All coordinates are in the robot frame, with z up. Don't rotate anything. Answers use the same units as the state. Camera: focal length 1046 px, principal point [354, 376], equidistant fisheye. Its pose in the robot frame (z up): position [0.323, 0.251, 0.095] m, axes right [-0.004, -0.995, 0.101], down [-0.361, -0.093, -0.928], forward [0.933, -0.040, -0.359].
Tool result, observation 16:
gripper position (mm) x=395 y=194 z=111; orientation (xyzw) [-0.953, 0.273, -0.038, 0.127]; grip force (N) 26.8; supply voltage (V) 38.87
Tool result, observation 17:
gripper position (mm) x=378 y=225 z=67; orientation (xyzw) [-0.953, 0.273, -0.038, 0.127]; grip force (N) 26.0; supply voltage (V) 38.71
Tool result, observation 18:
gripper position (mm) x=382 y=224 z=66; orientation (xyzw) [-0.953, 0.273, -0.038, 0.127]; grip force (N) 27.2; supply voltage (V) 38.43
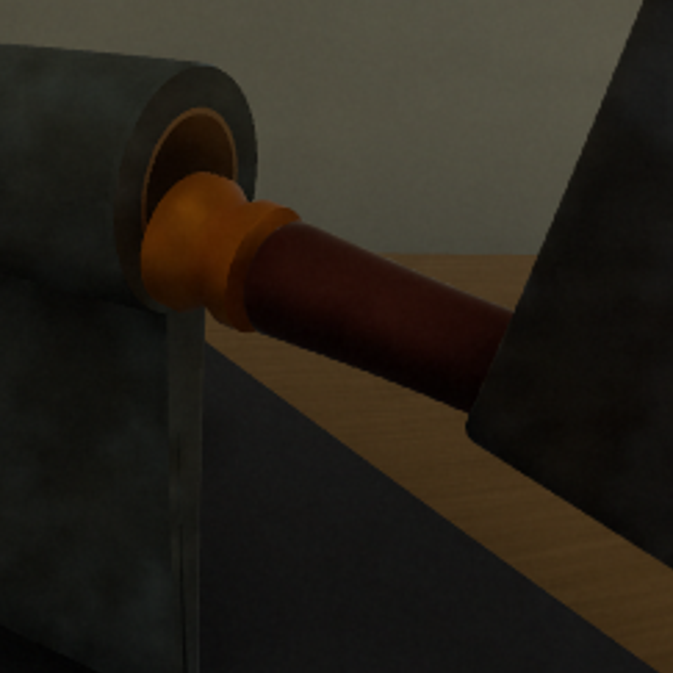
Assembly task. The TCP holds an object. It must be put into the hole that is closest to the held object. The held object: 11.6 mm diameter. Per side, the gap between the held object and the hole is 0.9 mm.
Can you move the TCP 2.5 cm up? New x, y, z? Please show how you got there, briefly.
Now at x=382 y=224 z=66
Move by x=0 y=0 z=25
x: 382 + 0 = 382
y: 224 + 0 = 224
z: 66 + 25 = 91
So: x=382 y=224 z=91
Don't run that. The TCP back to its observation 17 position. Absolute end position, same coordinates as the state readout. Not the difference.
x=378 y=225 z=67
